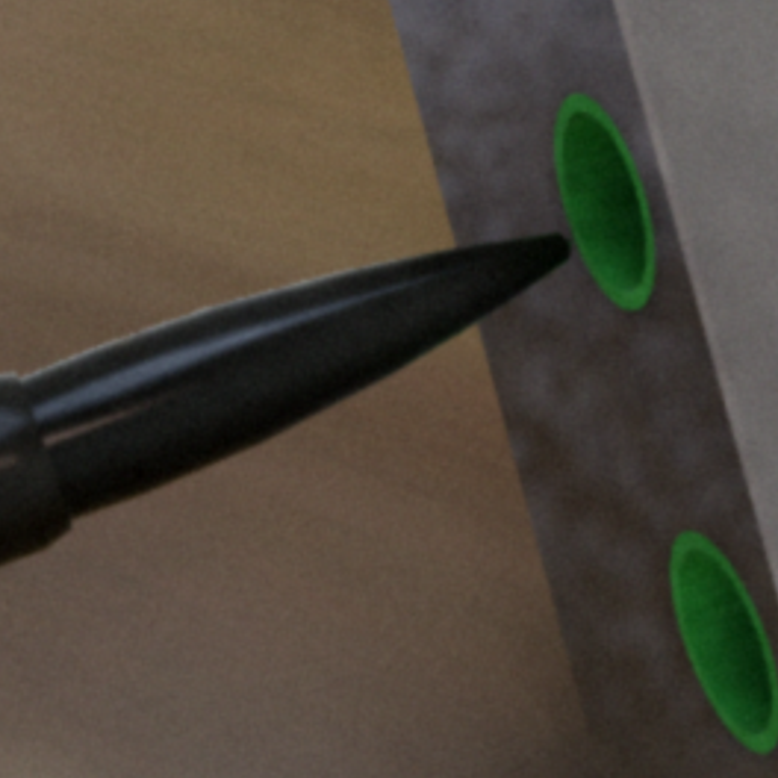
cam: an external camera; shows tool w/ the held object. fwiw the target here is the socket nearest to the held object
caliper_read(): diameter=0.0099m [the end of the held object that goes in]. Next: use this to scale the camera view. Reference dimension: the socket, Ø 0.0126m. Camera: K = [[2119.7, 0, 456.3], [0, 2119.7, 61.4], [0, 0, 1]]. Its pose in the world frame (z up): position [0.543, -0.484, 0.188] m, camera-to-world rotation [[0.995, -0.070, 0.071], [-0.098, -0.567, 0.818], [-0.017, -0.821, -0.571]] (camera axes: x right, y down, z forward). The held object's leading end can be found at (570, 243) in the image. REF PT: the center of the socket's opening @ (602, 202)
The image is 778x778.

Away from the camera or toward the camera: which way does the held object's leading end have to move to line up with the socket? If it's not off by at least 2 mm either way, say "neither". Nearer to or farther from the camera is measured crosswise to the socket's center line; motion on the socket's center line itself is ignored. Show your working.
Leading end at (570, 243), socket at (602, 202)
Gap along the axis ≈ 1.4 mm
Pushed straight in, it lands at (589, 237)
Its miss has a component of 22.5 px away from the camera
Scale that way ≈ 5.24 px/mm
Offset = 22.5 / 5.24 = 4.3 mm
=> toward
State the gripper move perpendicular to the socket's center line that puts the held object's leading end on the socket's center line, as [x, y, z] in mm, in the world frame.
[0.5, -1.7, 4.4]
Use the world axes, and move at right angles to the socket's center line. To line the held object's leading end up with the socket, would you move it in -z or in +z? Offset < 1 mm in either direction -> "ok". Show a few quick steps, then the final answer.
Move down in the image ≈ -2.1 mm, along [0.21, -0.64, -0.74]
Move away from the camera ≈ -4.3 mm, along [-0.23, 0.70, -0.68]
z: -2.1 × -0.74 + -4.3 × -0.68 = 4.5 mm
=> +z
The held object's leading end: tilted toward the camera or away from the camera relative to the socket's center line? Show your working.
If it were straight, the held object would be seen about 70° from end-on
It's seen about 73° from end-on
Its rear end leans 73 - 70 = 3° away from the camera, so its leading end points toward the camera
=> toward
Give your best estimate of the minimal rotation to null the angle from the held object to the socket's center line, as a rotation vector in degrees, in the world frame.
[-2, 5, -1]
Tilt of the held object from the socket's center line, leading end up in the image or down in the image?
up
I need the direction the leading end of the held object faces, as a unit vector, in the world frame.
[0.94, 0.32, 0.10]
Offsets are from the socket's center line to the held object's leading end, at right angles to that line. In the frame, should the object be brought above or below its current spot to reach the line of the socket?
Above
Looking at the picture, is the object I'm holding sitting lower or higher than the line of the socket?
lower
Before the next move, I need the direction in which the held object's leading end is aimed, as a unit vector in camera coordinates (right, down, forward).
[0.90, -0.33, 0.28]
